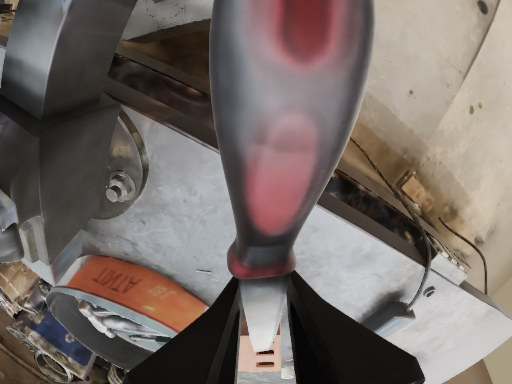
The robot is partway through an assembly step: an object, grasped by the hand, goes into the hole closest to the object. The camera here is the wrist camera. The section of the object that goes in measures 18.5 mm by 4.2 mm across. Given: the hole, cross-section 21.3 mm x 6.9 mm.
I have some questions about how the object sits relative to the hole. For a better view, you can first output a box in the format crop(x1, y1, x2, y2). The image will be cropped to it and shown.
crop(220, 284, 320, 384)
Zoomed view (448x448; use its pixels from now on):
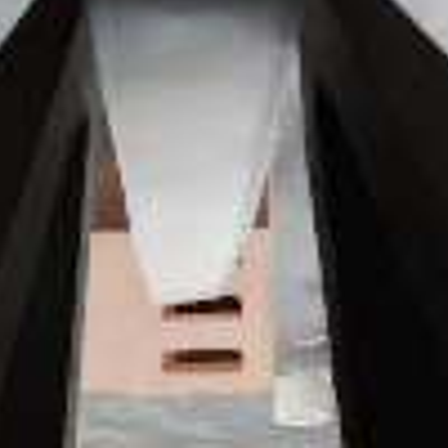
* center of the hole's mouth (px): [201, 308]
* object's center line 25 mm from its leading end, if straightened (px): [173, 300]

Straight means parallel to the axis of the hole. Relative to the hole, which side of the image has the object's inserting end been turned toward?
Left

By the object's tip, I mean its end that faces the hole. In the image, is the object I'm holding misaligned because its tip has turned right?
No

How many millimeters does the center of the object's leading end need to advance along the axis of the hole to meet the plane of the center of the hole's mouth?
Hard to tell from nearly end-on: roughly 0 to 26 mm. A side view would settle it.
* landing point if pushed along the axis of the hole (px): [192, 292]

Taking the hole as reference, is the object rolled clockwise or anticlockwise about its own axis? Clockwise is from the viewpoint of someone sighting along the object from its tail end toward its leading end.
anticlockwise
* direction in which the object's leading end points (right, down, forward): [0.01, 0.75, 0.66]
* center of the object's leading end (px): [185, 295]

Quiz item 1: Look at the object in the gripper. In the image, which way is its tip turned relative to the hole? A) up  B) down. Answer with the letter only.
B

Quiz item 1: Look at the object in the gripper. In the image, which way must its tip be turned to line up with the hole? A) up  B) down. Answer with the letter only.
A

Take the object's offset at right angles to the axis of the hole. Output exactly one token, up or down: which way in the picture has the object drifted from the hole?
up

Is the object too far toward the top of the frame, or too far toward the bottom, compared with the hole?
Too far toward the top
